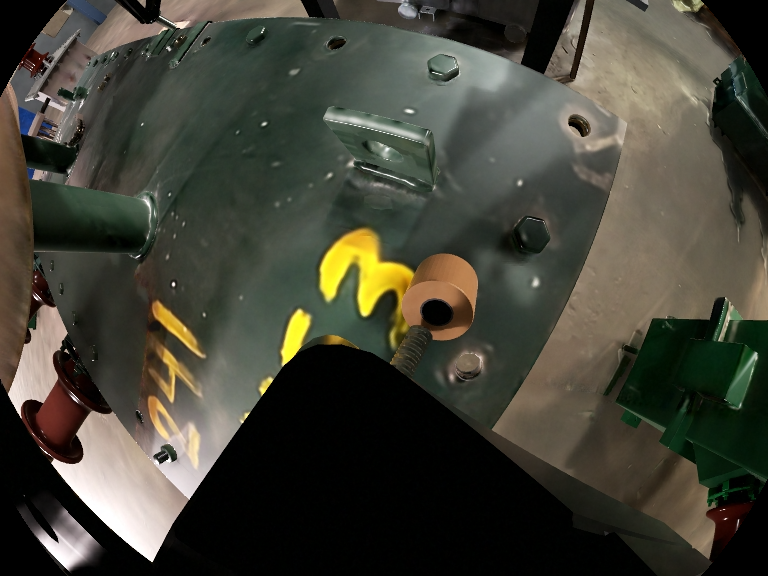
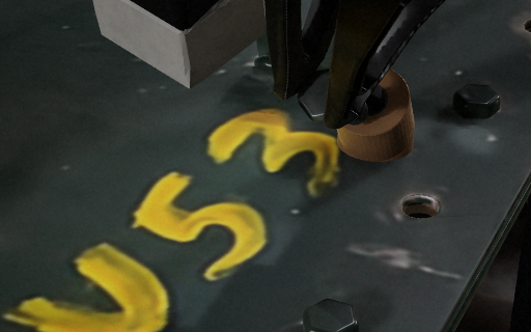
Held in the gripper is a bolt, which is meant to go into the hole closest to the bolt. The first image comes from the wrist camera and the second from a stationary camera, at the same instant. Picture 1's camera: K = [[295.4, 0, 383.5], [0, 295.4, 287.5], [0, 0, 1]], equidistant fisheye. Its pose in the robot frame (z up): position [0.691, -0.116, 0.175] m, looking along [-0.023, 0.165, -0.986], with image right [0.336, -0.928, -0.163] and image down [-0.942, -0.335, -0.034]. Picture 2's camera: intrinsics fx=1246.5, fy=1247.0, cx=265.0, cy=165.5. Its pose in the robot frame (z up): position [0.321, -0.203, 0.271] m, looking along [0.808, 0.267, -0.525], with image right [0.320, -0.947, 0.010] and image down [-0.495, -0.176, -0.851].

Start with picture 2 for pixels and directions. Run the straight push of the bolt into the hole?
Not yet. Swing the bolt's back end 14° right and 14° away from the camera, pivoting on its leading end. Shift the bolt 6 mm right and 6 mm away from the camera. Then slide it straight in.
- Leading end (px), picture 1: (421, 331)
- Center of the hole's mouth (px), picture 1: (436, 312)
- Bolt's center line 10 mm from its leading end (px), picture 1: (410, 353)
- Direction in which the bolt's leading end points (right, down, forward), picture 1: [0.47, -0.70, 0.53]
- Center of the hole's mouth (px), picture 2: (369, 99)
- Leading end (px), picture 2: (355, 111)
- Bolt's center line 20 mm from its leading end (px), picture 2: (337, 102)
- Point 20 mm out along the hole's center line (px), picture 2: (363, 71)
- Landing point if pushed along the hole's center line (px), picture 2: (357, 117)
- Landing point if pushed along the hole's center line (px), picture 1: (424, 324)
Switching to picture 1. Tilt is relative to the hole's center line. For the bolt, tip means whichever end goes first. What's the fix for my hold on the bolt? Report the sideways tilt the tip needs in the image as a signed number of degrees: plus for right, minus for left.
-7°
